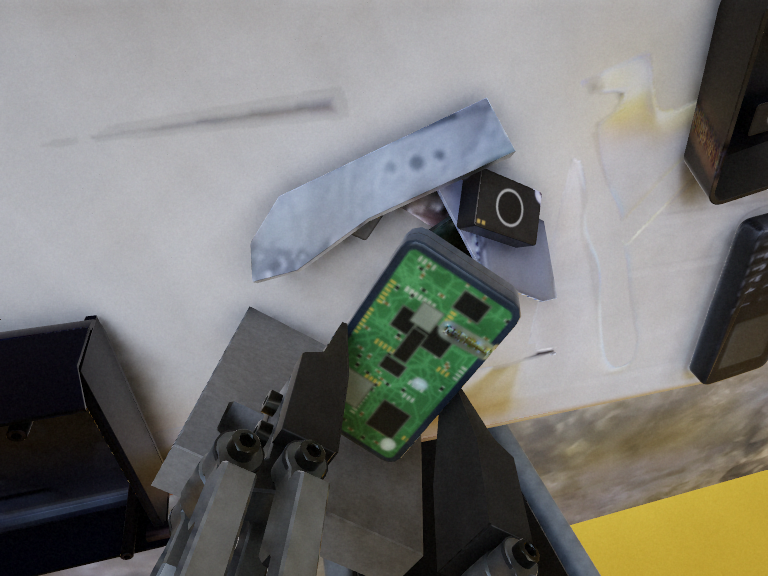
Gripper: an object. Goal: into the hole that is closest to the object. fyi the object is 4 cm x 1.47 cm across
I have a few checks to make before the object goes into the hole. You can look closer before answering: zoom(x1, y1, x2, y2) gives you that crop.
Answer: zoom(110, 130, 530, 550)
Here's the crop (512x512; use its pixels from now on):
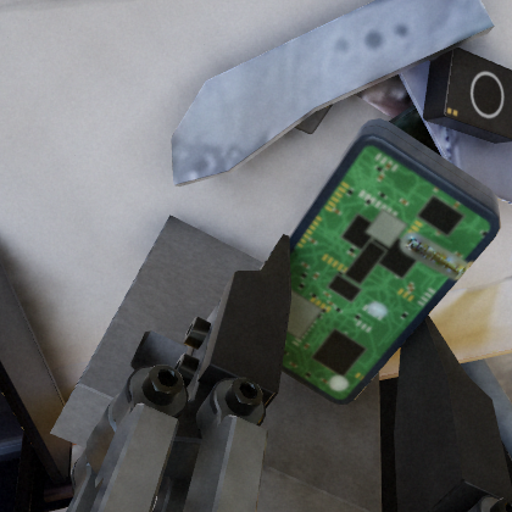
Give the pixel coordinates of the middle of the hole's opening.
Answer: (203, 377)
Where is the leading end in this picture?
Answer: (290, 358)
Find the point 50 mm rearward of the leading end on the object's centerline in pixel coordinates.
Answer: (388, 231)
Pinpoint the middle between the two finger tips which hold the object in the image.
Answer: (345, 279)
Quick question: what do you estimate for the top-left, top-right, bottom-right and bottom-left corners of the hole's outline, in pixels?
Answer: (146, 328), (269, 386), (262, 427), (128, 366)
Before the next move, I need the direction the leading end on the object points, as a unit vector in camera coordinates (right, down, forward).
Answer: [-0.52, 0.75, 0.42]
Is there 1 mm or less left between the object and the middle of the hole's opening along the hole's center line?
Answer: no
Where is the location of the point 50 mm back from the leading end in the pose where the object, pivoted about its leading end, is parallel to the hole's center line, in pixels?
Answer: (387, 231)
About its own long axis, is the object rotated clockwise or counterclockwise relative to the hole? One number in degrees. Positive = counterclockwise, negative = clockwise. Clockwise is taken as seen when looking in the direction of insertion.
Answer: -9
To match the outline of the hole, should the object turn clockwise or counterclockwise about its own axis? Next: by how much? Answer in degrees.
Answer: counterclockwise, 9°
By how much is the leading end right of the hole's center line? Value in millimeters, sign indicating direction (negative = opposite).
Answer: 17
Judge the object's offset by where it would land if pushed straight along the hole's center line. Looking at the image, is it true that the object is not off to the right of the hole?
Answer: No
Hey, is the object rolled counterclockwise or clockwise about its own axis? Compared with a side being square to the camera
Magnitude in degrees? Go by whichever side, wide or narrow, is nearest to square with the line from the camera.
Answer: counterclockwise, 10°
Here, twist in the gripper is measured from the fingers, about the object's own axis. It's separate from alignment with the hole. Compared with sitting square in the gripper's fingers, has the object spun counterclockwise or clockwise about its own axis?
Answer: clockwise
